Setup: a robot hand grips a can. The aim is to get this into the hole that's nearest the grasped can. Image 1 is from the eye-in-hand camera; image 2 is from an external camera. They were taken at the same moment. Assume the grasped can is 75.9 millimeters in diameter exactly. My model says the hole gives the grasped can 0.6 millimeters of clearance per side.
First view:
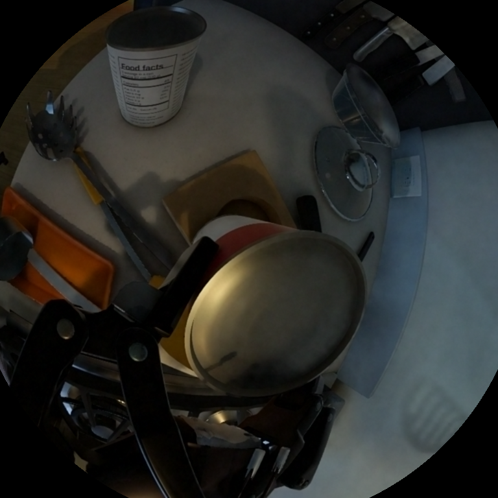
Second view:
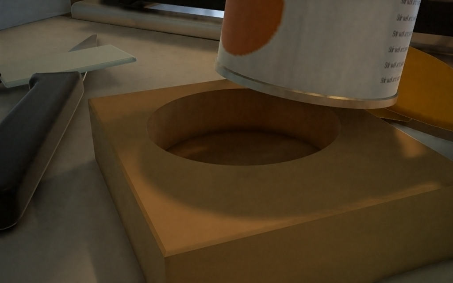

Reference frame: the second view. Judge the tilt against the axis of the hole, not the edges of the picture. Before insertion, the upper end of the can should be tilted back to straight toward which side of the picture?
Left

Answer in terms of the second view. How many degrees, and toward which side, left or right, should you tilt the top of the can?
9 degrees, left

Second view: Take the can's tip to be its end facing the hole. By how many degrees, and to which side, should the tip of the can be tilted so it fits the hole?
9° to the right

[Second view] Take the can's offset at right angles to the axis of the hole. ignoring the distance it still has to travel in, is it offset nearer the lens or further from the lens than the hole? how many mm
further from the lens, 17.0 mm

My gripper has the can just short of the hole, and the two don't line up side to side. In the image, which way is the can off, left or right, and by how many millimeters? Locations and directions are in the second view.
Right, 24.5 mm

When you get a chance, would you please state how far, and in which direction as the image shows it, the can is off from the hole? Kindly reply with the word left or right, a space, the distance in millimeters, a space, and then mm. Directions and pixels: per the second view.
right 24.5 mm

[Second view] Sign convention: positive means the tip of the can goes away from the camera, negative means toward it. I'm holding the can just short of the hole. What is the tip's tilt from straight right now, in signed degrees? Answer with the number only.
-7

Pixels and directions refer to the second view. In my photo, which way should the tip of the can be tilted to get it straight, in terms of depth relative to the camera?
Away from the camera

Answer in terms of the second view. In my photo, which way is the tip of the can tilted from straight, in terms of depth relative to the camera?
Toward the camera
